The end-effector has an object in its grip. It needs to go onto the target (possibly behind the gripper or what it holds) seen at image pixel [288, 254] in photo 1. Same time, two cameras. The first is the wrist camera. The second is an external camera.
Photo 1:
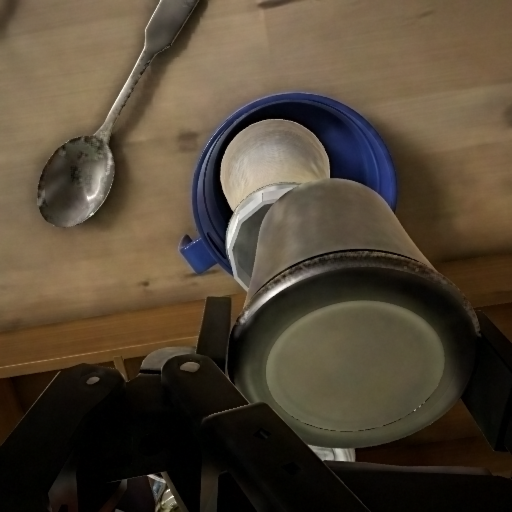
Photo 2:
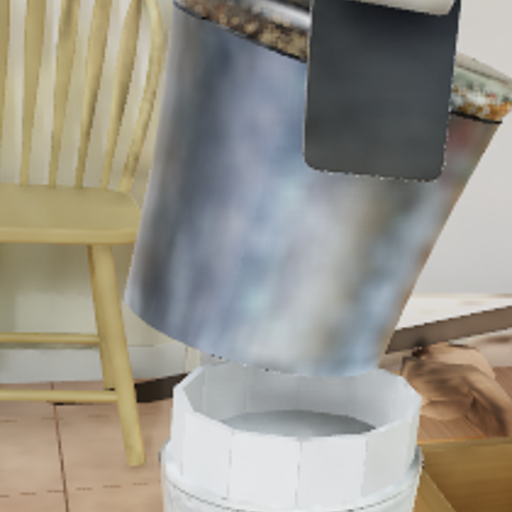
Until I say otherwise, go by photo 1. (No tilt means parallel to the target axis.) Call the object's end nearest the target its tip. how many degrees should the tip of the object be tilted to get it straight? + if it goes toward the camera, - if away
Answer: -12°
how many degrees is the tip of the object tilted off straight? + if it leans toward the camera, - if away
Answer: +12°
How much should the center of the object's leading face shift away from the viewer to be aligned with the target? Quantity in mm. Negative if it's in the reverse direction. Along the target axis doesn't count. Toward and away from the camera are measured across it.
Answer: 4.1
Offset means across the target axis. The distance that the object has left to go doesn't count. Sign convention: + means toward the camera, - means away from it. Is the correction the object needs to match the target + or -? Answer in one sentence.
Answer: The correction is -.
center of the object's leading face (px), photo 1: (327, 241)
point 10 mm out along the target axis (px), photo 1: (290, 264)
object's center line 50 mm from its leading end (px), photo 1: (347, 336)
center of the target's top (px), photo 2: (303, 393)
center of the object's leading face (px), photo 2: (259, 325)
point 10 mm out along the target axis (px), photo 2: (307, 343)
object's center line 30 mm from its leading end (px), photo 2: (307, 182)
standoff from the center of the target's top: 8.9 mm
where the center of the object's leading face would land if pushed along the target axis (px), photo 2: (255, 367)
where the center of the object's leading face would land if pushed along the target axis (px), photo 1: (324, 233)
